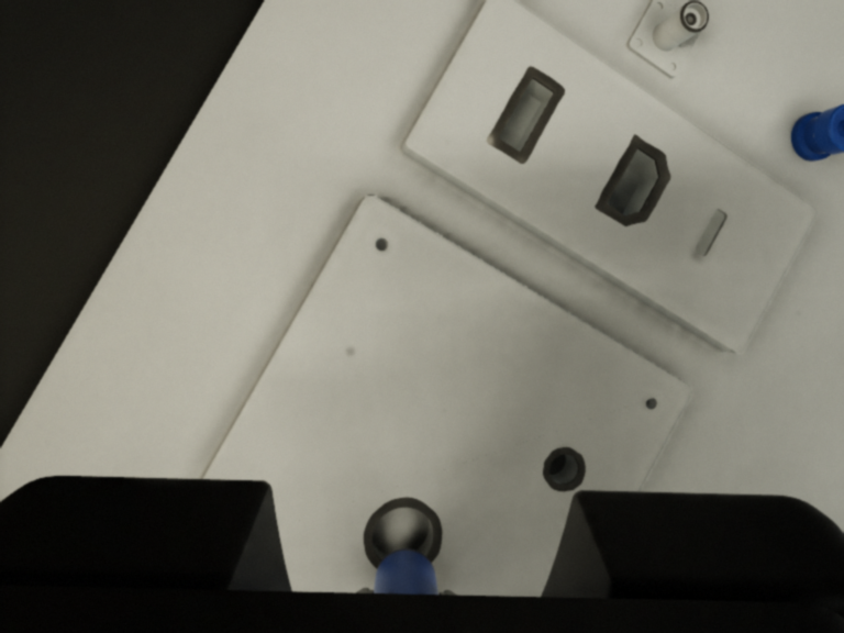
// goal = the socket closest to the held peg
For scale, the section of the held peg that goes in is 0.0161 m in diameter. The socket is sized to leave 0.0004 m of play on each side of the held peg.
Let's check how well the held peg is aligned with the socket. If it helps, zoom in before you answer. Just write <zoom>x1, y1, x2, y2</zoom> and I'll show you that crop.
<zoom>290, 453, 470, 633</zoom>
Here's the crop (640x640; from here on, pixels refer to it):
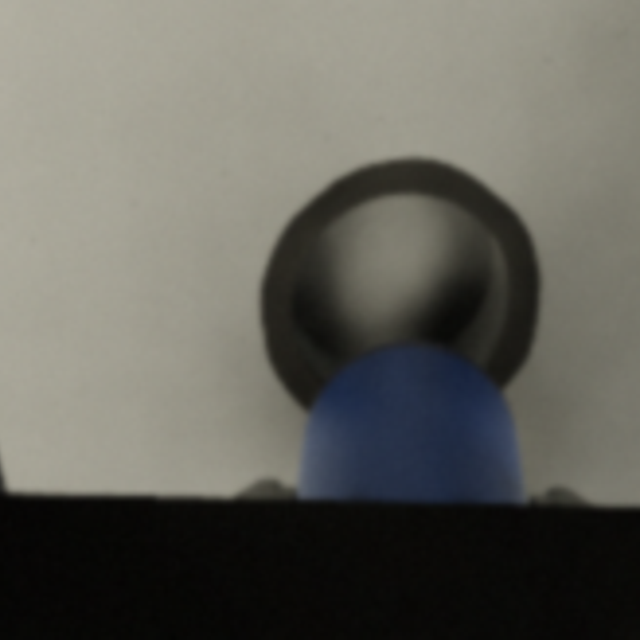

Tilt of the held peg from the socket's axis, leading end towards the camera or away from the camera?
away

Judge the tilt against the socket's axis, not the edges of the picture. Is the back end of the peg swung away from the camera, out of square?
No

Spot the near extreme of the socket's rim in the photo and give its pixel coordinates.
(367, 200)

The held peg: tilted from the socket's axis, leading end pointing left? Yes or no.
no

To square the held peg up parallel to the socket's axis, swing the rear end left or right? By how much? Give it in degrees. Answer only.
right, 5.8°

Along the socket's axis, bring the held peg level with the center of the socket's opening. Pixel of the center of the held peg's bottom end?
(400, 417)

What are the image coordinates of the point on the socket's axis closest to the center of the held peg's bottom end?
(412, 330)

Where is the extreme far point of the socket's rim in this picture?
(436, 404)

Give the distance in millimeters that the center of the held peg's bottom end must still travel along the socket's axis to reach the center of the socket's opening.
5.2 mm

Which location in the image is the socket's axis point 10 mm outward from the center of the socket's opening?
(421, 356)

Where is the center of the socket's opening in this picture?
(402, 303)

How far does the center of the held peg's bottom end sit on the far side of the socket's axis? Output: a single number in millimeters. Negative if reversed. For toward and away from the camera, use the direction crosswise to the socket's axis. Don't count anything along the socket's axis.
8.5

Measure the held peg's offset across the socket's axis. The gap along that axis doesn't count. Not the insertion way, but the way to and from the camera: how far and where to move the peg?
8.5 mm closer to the camera
